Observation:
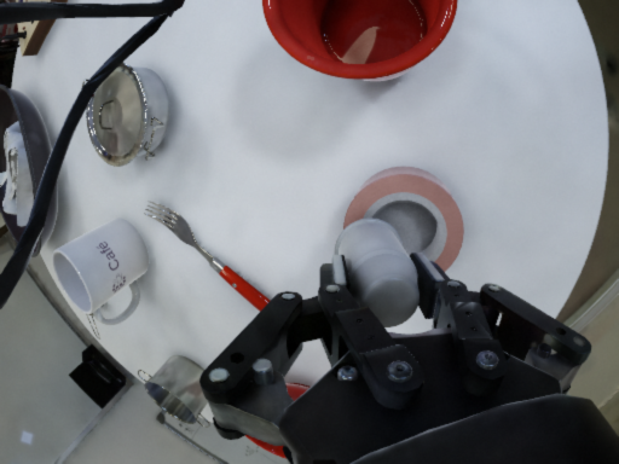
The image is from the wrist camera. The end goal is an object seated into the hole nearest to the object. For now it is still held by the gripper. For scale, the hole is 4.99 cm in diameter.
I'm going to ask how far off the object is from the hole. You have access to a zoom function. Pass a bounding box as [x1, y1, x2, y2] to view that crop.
[300, 180, 500, 380]
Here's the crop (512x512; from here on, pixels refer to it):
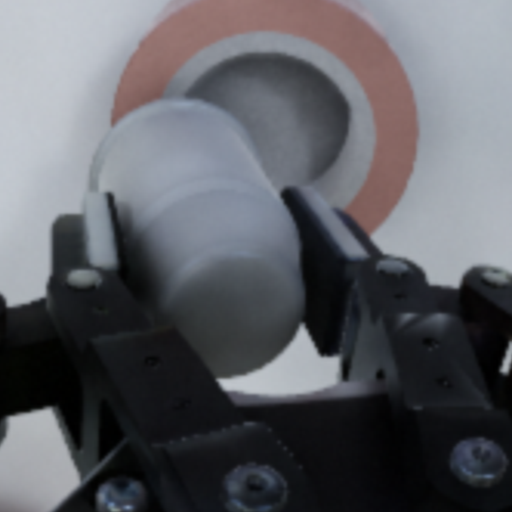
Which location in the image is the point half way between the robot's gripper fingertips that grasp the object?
(196, 227)
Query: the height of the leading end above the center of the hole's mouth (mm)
8.8 mm
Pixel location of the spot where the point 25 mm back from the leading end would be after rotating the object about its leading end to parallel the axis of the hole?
(161, 228)
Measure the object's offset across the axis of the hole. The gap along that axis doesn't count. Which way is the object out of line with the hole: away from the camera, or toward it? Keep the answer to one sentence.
It is out of line away from the camera.
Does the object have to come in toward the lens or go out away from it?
in
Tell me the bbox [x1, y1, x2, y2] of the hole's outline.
[172, 51, 356, 224]
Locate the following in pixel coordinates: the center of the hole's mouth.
(264, 142)
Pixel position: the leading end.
(175, 181)
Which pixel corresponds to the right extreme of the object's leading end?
(257, 187)
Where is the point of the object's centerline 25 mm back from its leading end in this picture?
(191, 218)
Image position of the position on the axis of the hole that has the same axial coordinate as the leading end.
(263, 155)
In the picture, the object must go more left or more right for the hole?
More right
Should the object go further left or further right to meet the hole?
right
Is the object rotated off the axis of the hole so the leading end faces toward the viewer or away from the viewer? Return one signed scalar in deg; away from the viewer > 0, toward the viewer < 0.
8
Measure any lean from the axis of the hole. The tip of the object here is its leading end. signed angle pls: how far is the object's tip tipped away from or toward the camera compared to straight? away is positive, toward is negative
+8°
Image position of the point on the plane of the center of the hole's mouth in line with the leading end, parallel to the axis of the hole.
(179, 167)
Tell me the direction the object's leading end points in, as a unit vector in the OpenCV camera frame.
[0.03, -0.29, 0.96]
